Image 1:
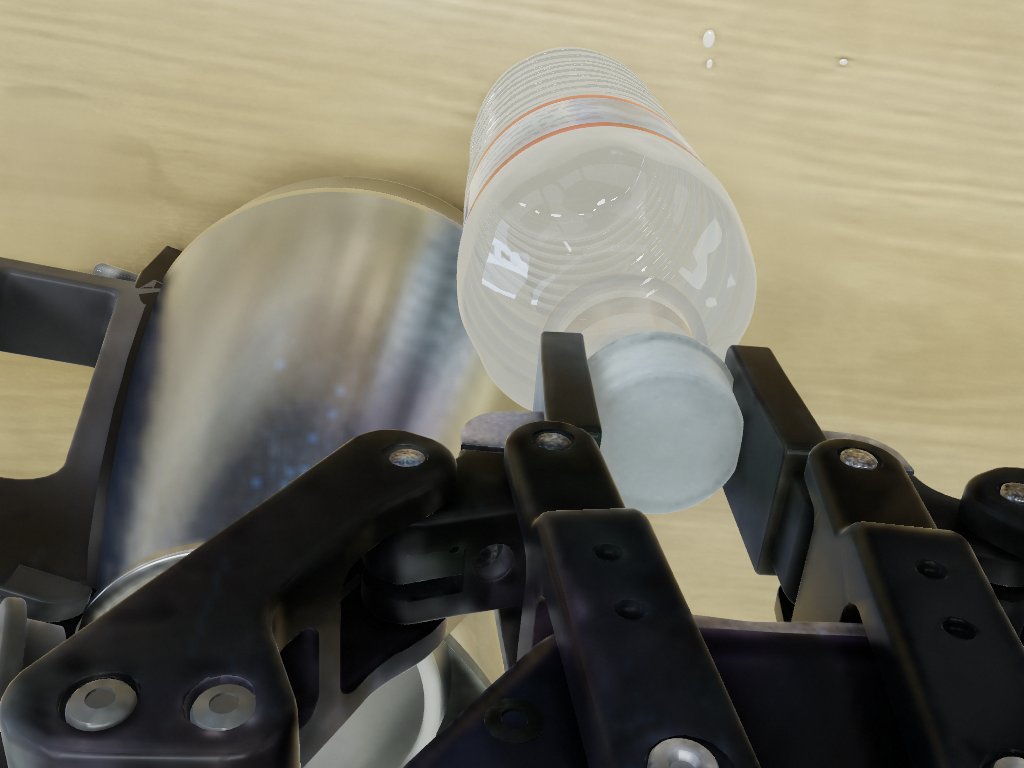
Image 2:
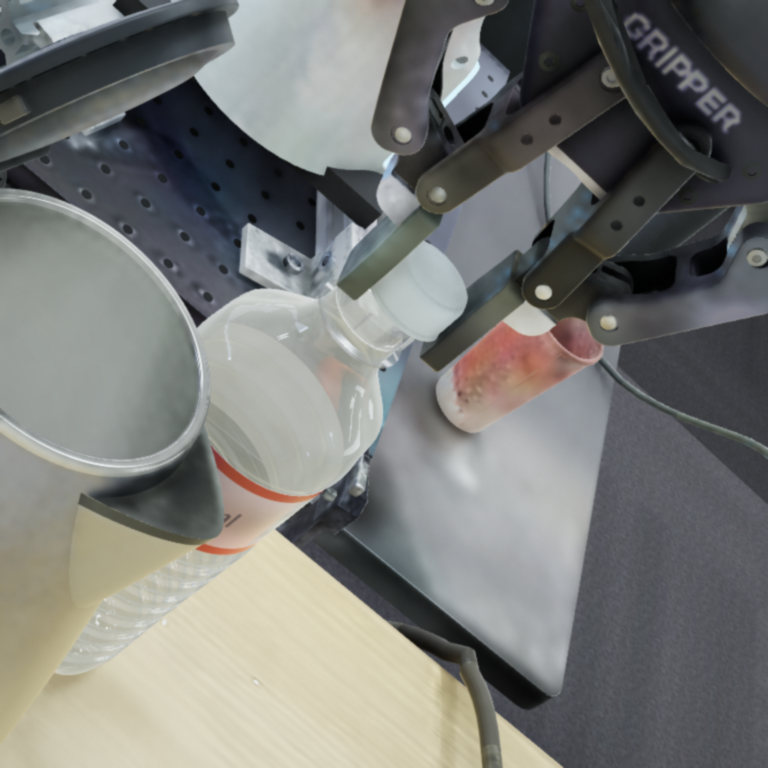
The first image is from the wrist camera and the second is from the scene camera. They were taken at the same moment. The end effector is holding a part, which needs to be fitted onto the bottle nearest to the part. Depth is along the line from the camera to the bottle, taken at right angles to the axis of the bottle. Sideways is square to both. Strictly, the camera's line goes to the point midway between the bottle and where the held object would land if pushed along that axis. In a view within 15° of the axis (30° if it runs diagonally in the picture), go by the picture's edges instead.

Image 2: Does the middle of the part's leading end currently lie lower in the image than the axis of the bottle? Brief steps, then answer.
Leading end at (406, 299), bottle at (386, 301)
Gap along the axis ≈ 6.1 mm
Pushed straight on, it lands at (392, 311)
Its miss has a component of 11.7 px down in the image
Scale that way ≈ 3.49 px/mm
Offset = 11.7 / 3.49 = 3.4 mm
Final answer: Yes
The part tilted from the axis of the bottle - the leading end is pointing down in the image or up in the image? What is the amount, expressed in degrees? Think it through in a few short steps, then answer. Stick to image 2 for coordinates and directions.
Leading end at (406, 299)
10 mm back along its center line: (429, 279)
If it were straight, that would be at (429, 279)
The difference has a component of 0.3 px down in the image
At about 3.57 px/mm, that's 0.3 / 3.57 = 0.1 mm
Its back end leans asin(0.1 / 10) = 1° that way, so its leading end points up in the image
Final answer: Up, 1°
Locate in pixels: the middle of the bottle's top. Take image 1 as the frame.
(630, 381)
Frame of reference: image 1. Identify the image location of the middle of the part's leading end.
(650, 410)
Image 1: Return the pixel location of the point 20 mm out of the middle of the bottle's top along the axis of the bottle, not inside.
(645, 438)
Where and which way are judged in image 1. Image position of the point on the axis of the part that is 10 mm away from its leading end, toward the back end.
(659, 439)
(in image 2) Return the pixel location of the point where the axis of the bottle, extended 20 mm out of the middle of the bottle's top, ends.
(432, 260)
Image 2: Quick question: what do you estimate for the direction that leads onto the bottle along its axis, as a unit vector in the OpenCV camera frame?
[-0.64, 0.53, 0.55]
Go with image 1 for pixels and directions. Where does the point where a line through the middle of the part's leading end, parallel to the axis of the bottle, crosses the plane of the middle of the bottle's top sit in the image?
(645, 393)
